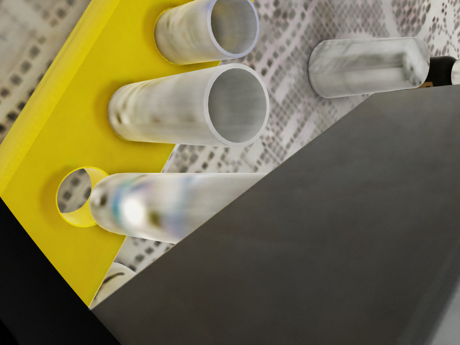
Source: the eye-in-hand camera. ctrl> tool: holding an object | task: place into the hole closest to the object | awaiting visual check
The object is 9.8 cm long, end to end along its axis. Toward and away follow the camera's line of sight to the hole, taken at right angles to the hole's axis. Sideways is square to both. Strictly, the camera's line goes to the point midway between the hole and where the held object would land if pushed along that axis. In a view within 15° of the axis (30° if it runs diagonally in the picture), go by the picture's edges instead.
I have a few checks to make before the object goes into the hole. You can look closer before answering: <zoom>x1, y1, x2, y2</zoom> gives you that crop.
<zoom>0, 70, 260, 330</zoom>
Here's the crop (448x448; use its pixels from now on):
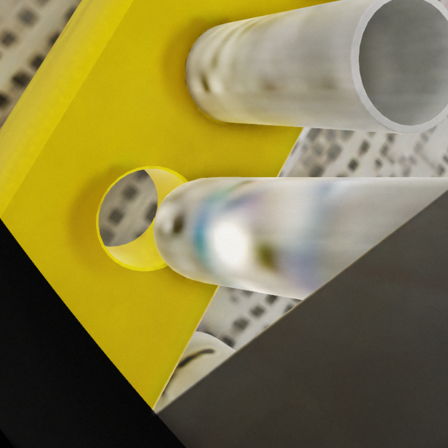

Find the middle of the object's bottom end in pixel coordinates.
(186, 227)

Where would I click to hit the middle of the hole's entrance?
(150, 218)

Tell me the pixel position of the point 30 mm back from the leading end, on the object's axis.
(317, 239)

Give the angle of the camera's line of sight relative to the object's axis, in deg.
34°

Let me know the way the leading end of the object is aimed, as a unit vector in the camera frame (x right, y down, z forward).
[-0.75, -0.01, 0.66]

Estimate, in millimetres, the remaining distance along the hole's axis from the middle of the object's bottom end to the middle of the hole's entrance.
6 mm

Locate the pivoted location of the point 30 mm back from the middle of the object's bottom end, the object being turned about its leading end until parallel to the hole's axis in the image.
(281, 267)

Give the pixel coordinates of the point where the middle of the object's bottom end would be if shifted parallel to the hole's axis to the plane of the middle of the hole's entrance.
(171, 221)

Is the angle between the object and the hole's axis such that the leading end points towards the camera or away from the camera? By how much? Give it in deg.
towards, 7°

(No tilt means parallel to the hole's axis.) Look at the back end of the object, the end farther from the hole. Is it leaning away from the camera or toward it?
Away

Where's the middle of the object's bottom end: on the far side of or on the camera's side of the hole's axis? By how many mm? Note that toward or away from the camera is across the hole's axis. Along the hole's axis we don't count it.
far side, 3 mm

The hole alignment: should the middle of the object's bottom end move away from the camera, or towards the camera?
towards

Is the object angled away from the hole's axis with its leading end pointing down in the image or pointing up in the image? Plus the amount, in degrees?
down, 10°

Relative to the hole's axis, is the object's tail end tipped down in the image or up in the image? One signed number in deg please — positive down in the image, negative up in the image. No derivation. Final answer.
-10
